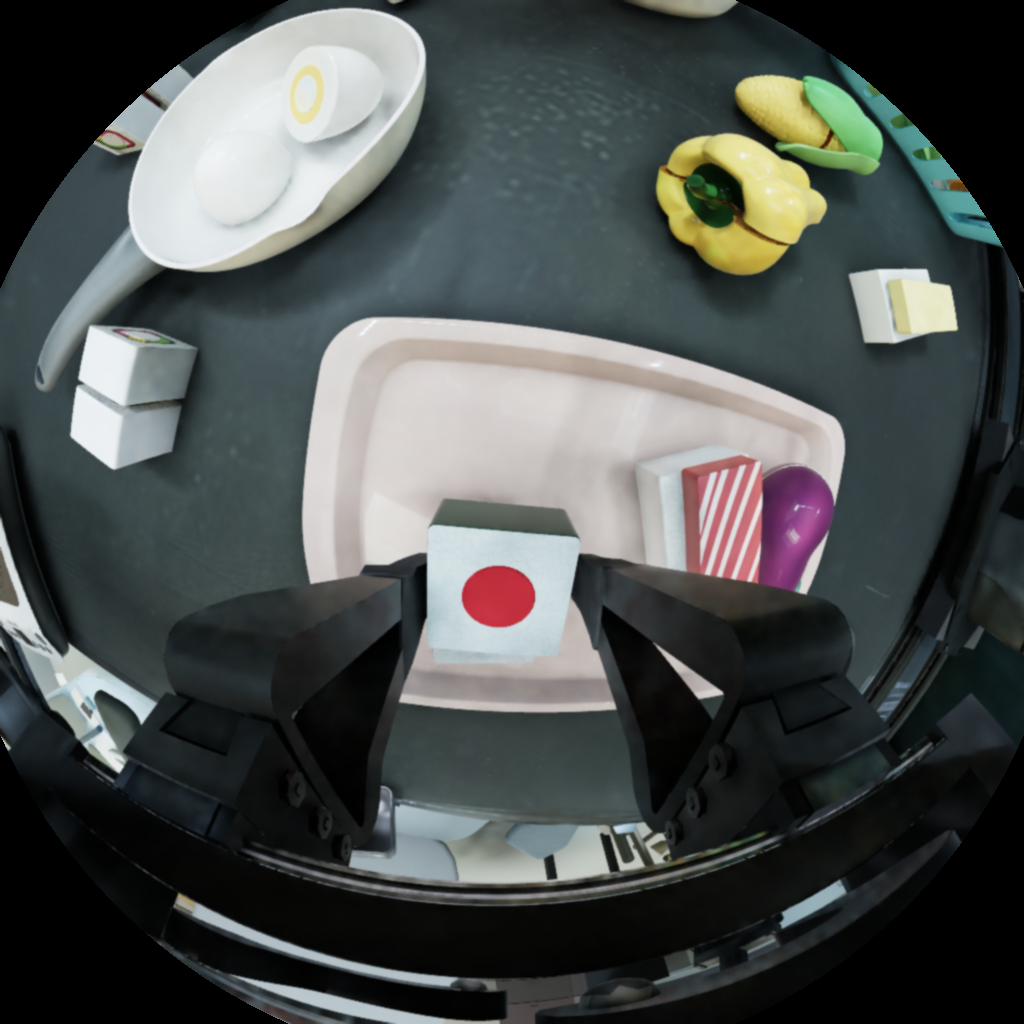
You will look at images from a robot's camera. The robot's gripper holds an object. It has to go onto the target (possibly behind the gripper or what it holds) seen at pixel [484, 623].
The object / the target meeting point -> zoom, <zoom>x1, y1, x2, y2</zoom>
<zoom>340, 340, 710, 710</zoom>
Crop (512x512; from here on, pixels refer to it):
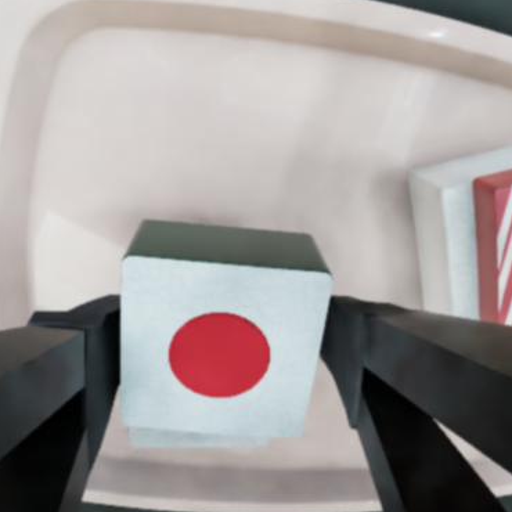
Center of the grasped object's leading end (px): [219, 305]
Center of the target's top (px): [199, 391]
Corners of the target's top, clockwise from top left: [119, 322], [281, 323], [270, 447], [128, 448]
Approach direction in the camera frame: [-0.08, -0.31, 0.95]
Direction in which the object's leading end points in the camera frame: [-0.03, -0.33, 0.94]
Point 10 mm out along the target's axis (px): [200, 416]
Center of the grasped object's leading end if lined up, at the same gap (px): [200, 398]
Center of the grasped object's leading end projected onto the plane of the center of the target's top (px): [219, 300]
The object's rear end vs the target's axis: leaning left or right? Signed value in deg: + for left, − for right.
3
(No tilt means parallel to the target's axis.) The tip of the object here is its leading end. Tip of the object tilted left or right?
Right
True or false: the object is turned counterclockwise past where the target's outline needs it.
False
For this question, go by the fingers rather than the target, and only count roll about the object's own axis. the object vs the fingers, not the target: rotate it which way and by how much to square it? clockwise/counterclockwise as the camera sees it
counterclockwise, 6°
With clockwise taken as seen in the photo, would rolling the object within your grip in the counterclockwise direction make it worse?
No
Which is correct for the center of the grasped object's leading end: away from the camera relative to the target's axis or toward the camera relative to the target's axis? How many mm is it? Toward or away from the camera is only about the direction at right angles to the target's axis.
24.3 mm toward
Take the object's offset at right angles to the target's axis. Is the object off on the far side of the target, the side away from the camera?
No
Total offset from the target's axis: 25.0 mm
